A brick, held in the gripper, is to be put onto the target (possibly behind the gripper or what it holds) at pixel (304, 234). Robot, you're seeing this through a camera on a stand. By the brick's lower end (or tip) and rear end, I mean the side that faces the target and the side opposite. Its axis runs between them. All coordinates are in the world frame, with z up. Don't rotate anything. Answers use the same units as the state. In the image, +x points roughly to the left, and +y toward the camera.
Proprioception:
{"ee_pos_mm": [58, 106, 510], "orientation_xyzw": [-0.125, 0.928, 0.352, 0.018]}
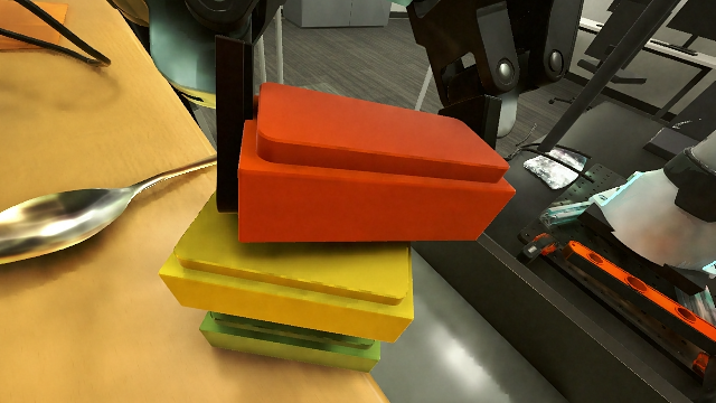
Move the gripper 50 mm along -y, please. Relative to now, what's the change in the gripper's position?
[0, -50, 0]
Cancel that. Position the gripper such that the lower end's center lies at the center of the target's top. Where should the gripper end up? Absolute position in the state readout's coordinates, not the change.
[73, 116, 504]
